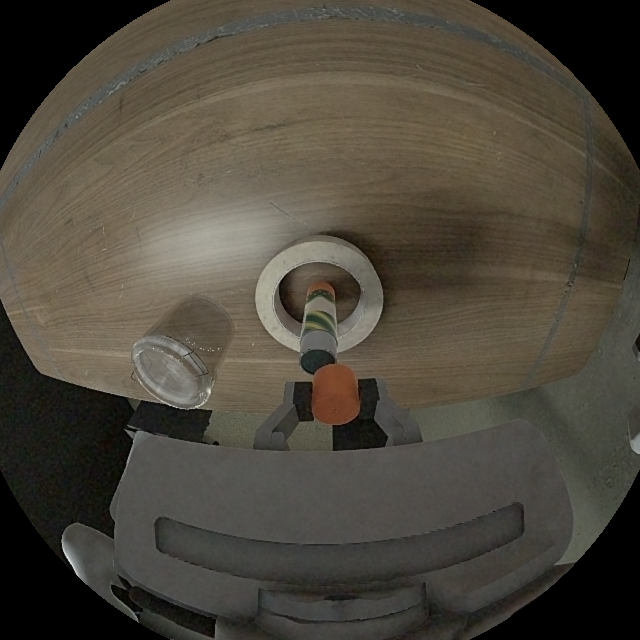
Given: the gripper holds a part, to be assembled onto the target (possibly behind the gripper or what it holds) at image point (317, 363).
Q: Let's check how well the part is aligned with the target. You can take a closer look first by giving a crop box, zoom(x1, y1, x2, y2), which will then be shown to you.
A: zoom(250, 320, 390, 460)
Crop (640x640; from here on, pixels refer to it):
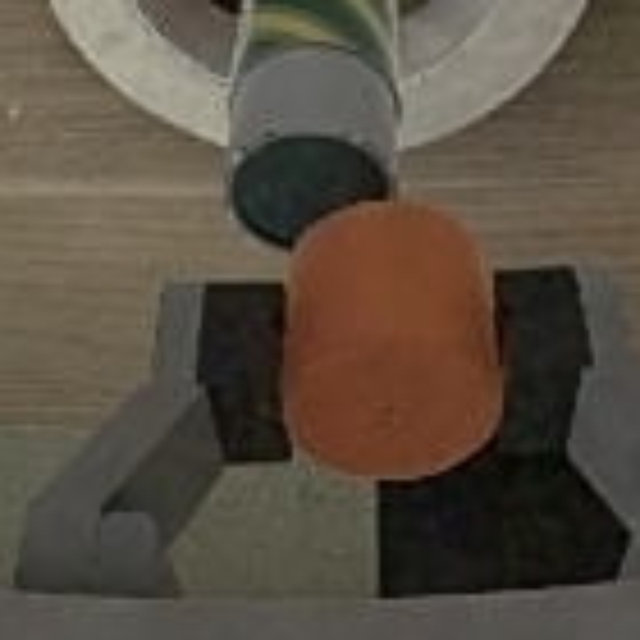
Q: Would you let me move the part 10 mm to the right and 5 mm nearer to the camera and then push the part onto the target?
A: No. That move goes the wrong way. Swing the part's back end 5 degrees further from the camera, pivoting on its leading end. Shift the part 10 mm to the left and 5 mm nearer to the camera. Then guide it straight on.
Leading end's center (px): (385, 279)
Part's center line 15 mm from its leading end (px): (388, 359)
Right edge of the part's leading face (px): (485, 278)
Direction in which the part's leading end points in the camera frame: [0.02, -0.45, 0.89]
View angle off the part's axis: 41 degrees
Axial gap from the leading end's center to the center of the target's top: 11 mm
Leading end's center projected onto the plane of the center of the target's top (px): (383, 221)
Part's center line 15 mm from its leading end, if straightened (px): (387, 366)
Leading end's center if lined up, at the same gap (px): (307, 254)
